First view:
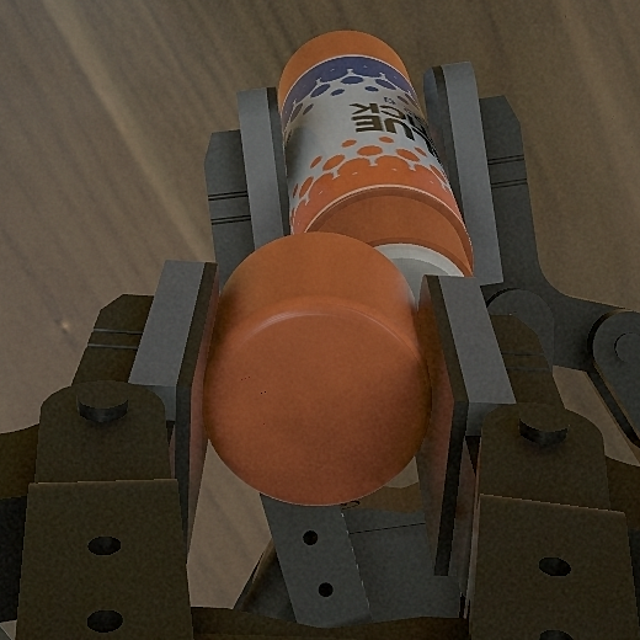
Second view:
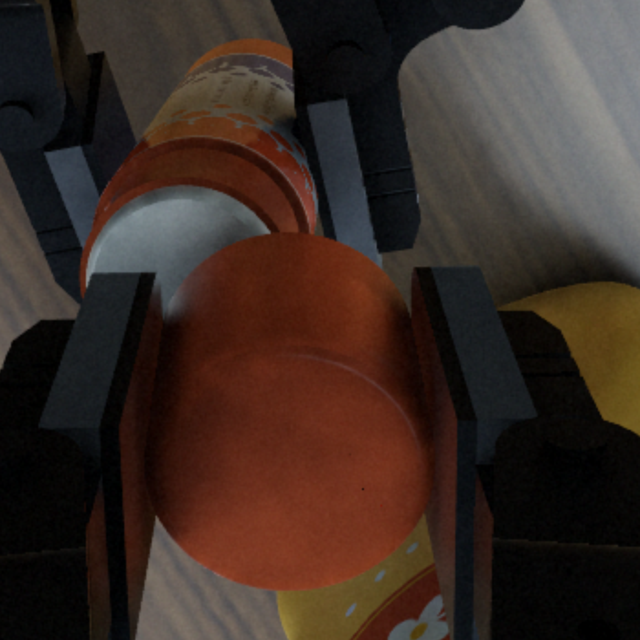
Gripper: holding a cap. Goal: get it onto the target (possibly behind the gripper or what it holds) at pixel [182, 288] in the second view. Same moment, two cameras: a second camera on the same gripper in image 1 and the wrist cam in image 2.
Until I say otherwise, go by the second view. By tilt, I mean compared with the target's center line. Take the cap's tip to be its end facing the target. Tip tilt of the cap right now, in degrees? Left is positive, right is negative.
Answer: +6°

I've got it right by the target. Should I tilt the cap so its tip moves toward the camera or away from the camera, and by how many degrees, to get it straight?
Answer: Tip away from the camera, 6°

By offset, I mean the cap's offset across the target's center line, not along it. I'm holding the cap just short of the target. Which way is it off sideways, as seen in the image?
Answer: Right.

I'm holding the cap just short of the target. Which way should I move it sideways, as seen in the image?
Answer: Left.

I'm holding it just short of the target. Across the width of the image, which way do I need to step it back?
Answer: To the left.
